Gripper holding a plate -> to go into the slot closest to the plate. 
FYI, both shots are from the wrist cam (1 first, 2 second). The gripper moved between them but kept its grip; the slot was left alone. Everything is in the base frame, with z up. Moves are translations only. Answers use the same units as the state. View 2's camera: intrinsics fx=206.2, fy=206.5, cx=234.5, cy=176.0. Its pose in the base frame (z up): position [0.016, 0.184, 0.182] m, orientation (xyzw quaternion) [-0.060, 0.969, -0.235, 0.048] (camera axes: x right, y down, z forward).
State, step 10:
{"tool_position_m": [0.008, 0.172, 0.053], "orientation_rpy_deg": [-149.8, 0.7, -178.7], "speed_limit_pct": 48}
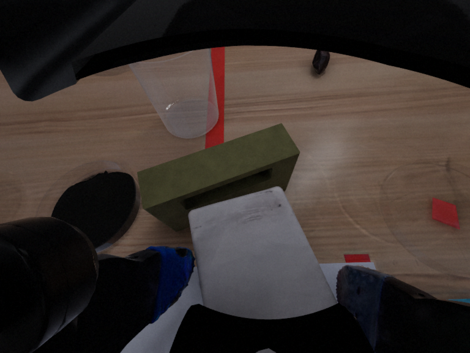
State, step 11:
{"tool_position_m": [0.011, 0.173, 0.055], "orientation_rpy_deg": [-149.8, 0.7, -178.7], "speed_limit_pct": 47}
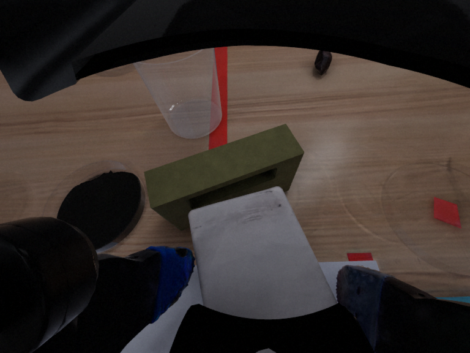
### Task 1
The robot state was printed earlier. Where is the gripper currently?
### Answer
[0.011, 0.173, 0.055]

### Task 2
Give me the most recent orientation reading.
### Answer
[-149.8, 0.7, -178.7]

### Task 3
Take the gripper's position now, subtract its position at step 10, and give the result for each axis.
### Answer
[0.003, 0.001, 0.002]
